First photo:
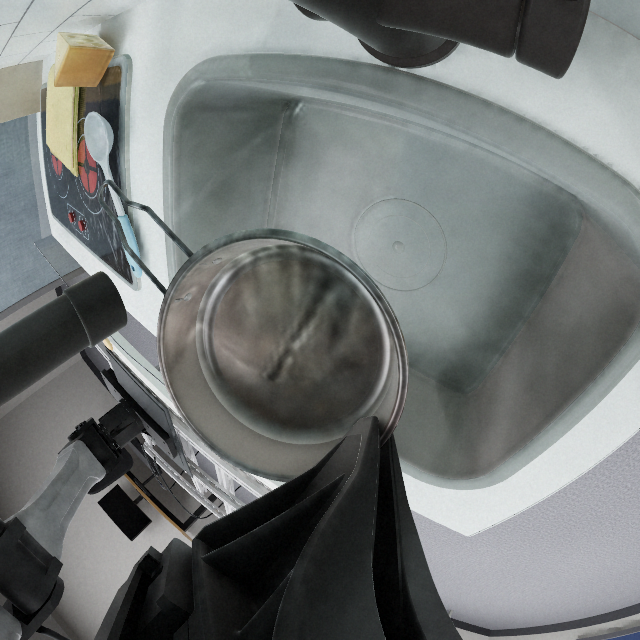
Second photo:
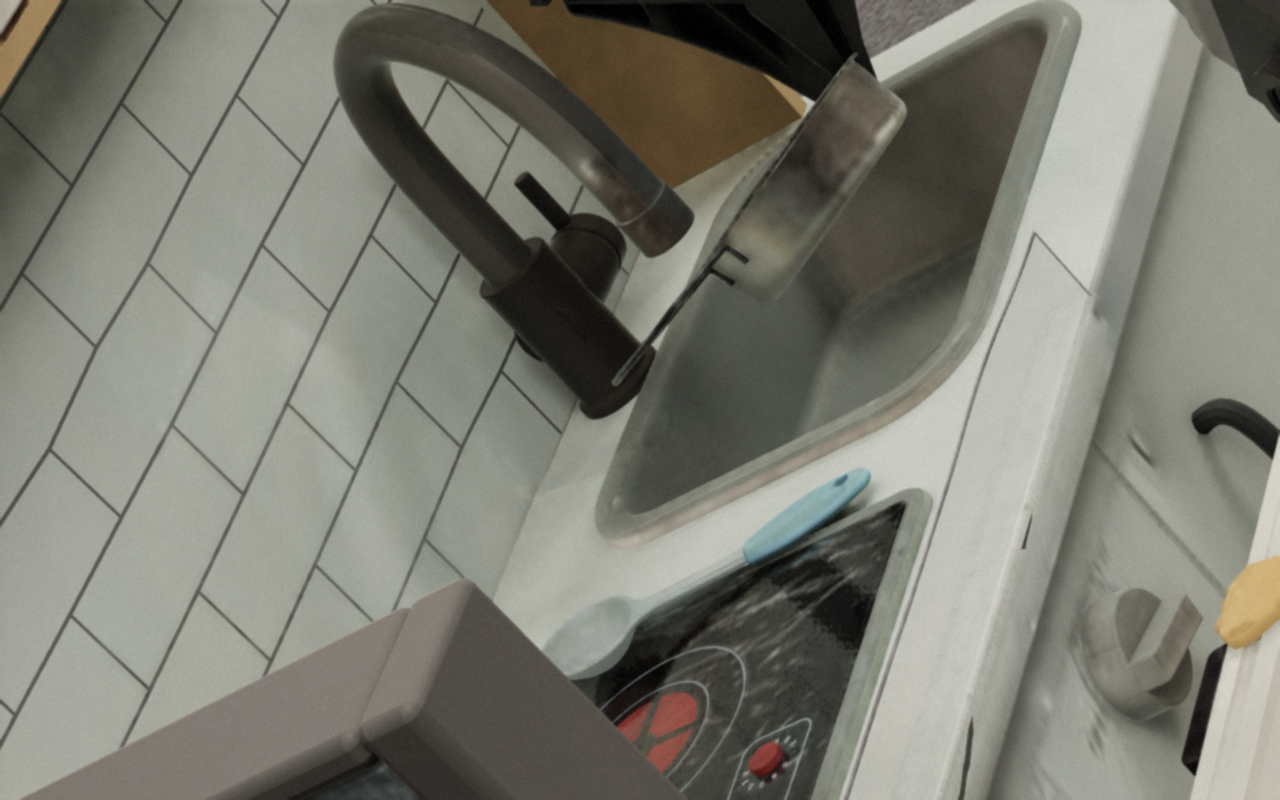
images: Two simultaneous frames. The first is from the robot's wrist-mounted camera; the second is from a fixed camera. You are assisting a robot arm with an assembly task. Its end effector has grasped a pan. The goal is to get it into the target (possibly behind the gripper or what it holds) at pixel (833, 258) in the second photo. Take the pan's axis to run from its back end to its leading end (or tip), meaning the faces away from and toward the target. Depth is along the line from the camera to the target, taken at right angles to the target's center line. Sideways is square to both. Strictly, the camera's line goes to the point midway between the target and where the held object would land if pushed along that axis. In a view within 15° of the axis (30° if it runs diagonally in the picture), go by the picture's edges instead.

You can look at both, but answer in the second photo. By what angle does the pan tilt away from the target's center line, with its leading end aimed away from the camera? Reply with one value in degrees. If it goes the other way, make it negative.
-22

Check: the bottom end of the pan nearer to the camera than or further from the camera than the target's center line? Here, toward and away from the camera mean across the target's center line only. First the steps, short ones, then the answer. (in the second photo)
The second photo: leading end at (841, 209), target at (833, 258)
The first photo: leading end at (289, 349), target at (332, 297)
Let g be the gap along the axis, d the offset away from the second photo's camera, and s the offset to the right in the second photo
s ≈ 14.2 mm
In the second photo it looks 11.0 mm out along the axis: 0.93 g + 0.37 d = 11.0
In the first photo it looks 28.5 mm out along the axis: 0.64 g - 0.68 d + 0.37 s = 28.5
Solving: g = 18.5 mm, d = -16.8 mm
Answer: Nearer

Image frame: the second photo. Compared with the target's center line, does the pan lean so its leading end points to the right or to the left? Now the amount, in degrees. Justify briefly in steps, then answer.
Leading end at (841, 209)
30 mm back along its center line: (774, 161)
If it were straight, that would be at (789, 151)
The difference has a component of 18.3 px to the left
At about 2.78 px/mm, that's 18.3 / 2.78 = 6.6 mm
Its back end leans asin(6.6 / 30) = 13° that way, so its leading end points to the right
Answer: 13 degrees right

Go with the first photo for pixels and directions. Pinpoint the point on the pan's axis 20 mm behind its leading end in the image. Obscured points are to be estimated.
(272, 365)

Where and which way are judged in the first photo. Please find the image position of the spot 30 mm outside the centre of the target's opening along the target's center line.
(292, 333)

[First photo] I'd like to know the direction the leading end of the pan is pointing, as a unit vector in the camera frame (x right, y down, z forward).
[0.24, -0.22, 0.95]

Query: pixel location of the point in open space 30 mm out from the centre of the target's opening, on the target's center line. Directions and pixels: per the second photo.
(781, 201)

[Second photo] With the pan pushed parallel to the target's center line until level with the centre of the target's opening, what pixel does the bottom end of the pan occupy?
(873, 245)

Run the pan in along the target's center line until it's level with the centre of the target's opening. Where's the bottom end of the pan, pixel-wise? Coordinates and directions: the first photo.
(312, 327)

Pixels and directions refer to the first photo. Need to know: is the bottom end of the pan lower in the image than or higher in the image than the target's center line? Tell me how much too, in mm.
4.0 mm lower

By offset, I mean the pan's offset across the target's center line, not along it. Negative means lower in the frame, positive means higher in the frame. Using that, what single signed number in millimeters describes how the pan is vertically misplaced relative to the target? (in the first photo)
-4.0 mm

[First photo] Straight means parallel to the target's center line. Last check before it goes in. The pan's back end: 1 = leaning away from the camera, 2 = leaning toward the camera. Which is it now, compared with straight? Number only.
2

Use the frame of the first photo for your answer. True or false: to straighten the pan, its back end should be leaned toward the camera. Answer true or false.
false
